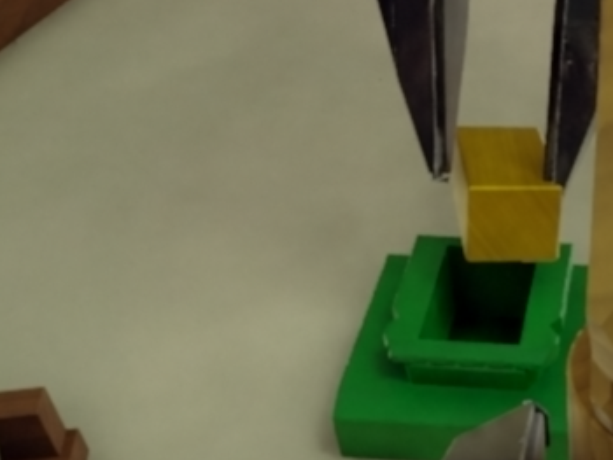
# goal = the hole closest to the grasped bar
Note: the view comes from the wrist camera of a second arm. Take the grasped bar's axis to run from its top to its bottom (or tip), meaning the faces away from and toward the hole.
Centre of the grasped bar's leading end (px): [503, 228]
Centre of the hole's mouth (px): [481, 292]
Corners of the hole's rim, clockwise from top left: [446, 244], [539, 250], [520, 345], [416, 339]
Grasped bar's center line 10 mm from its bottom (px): [505, 177]
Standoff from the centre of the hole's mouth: 6 mm
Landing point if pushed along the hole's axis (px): [505, 256]
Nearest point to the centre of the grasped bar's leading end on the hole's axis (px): [478, 264]
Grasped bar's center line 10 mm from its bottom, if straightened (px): [500, 180]

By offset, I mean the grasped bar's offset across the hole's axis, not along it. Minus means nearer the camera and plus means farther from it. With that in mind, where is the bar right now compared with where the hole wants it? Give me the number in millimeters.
+11 mm

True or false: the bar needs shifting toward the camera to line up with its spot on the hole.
True

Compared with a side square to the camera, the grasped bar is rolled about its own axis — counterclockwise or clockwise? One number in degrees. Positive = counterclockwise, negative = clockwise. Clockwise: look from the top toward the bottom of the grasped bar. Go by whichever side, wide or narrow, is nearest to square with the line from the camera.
8

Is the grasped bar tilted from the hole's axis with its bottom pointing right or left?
Left

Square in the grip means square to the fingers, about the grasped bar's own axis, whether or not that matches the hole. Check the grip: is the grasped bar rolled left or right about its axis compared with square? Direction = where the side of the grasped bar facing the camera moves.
Right

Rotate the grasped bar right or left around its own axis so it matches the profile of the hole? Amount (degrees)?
Left, 15°

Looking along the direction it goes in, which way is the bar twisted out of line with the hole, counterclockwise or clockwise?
It's twisted 15° counterclockwise out of line.

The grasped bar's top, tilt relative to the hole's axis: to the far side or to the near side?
Far side
